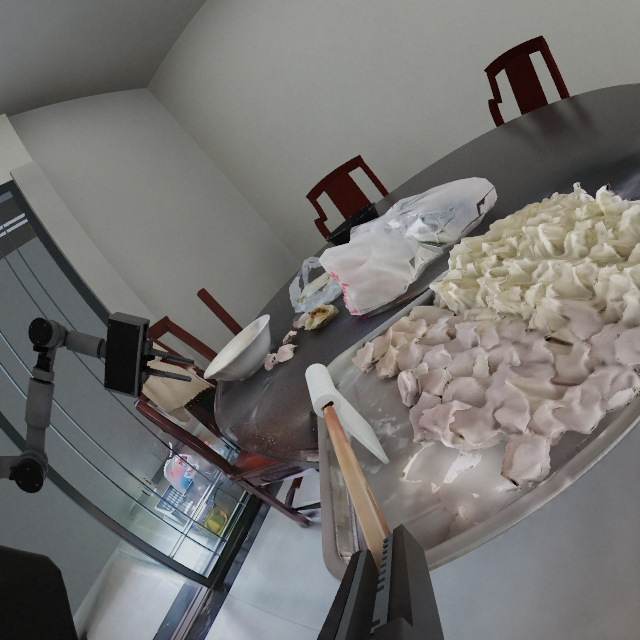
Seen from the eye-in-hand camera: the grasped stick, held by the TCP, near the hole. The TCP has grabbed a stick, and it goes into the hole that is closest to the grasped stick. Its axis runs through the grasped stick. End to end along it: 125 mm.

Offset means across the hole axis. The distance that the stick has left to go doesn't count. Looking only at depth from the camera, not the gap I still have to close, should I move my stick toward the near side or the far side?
Toward the far side.
